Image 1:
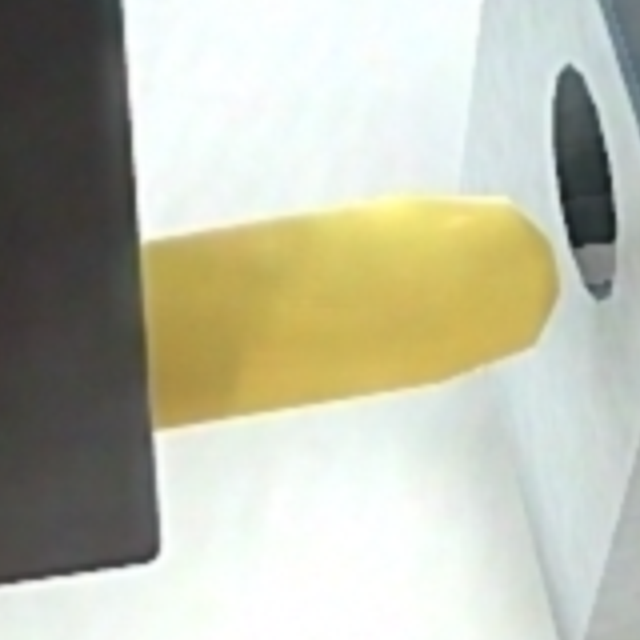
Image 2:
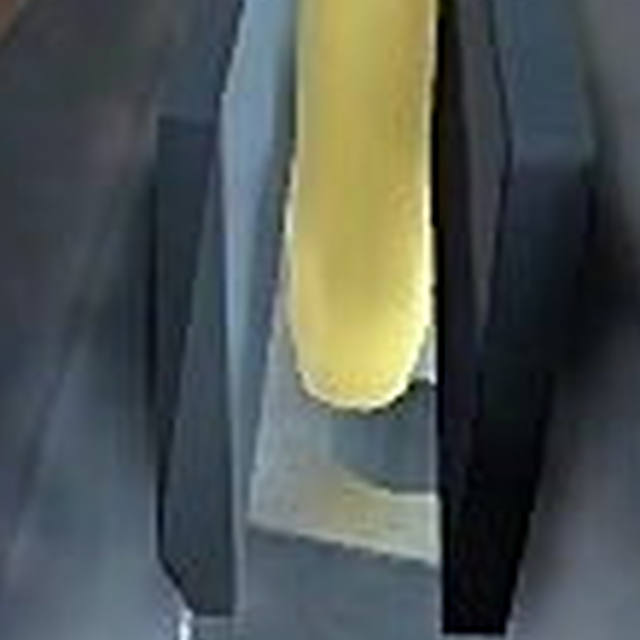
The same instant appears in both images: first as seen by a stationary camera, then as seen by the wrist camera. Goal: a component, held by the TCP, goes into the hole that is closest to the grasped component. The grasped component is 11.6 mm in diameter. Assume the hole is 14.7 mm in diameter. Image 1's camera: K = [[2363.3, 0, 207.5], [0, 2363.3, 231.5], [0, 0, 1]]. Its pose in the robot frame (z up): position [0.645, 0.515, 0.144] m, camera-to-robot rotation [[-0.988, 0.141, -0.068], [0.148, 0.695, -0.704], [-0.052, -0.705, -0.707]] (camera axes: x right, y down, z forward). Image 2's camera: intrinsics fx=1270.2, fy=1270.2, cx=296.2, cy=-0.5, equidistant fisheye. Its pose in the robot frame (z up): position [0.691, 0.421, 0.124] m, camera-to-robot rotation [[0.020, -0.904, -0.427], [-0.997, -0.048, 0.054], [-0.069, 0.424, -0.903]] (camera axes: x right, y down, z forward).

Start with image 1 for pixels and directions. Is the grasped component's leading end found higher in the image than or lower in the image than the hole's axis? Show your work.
Leading end at (550, 267), hole at (583, 183)
Gap along the axis ≈ 3.2 mm
Pushed straight in, it lands at (604, 259)
Its miss has a component of 79.0 px down in the image
Scale that way ≈ 16.65 px/mm
Offset = 79.0 / 16.65 = 4.7 mm
=> Lower
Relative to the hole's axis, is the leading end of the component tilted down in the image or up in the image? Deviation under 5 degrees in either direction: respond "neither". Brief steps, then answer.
Leading end at (550, 267)
20 mm back along its center line: (219, 325)
If it were straight, that would be at (218, 316)
The difference has a component of 9.4 px down in the image
At about 16.98 px/mm, that's 9.4 / 16.98 = 0.6 mm
Its back end leans asin(0.6 / 20) = 2° that way, so its leading end points up in the image
=> neither
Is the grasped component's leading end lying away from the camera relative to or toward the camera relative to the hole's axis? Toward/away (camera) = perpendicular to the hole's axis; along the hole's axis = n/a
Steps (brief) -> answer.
Image 1: leading end at (550, 267), hole at (583, 183)
Image 2: leading end at (354, 392), hole at (410, 433)
Let g be the gap along the axis, d the offset away from image 1's camera, and s the offset downward in image 1
s ≈ 4.7 mm
In image 1 it looks 2.6 mm out along the axis: 0.97 g + 0.22 d = 2.6
In image 2 it looks -5.2 mm across the axis (right is positive): 0.64 d - 0.77 s = -5.2
Solving: g = 3.2 mm, d = -2.5 mm
=> Toward
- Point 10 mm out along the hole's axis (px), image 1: (421, 206)
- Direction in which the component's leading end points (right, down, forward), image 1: [0.98, -0.17, 0.06]
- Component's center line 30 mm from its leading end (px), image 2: (368, 84)
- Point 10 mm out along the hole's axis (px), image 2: (419, 348)
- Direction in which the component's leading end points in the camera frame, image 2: [-0.01, 0.92, 0.40]
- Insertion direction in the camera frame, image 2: [-0.02, 0.90, 0.43]
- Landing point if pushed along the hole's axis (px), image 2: (352, 418)
